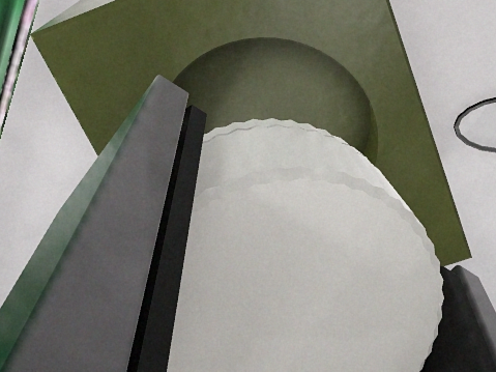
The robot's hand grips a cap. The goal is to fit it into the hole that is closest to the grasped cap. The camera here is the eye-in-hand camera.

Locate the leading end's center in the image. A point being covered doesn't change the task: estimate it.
(262, 248)

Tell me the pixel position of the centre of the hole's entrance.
(266, 146)

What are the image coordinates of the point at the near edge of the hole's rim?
(272, 37)

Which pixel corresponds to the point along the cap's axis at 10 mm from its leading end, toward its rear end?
(274, 287)

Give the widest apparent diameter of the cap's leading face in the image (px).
277

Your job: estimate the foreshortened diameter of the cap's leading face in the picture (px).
242

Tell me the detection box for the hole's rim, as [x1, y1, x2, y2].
[154, 37, 378, 242]

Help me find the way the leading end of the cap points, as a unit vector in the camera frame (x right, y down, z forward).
[-0.19, -0.30, 0.93]

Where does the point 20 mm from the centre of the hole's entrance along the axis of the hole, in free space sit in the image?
(262, 199)

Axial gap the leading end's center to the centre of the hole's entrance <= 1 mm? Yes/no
No

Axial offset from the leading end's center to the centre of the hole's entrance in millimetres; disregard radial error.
33.6 mm

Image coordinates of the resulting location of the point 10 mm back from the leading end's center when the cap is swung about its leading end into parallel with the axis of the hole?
(260, 294)

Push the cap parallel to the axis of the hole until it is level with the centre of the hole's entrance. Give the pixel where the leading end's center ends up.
(268, 147)

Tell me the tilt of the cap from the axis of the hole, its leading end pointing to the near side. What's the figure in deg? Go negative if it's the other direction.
-5.7

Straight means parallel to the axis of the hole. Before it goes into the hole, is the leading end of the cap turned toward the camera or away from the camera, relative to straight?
away

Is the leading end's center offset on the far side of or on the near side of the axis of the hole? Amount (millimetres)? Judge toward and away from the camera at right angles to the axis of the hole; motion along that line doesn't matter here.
0.1 mm to the far side

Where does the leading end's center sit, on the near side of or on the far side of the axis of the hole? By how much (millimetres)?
0.1 mm to the far side

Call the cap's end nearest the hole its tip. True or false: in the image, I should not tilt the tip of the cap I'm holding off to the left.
True

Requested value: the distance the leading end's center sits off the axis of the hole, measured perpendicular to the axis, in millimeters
0.4
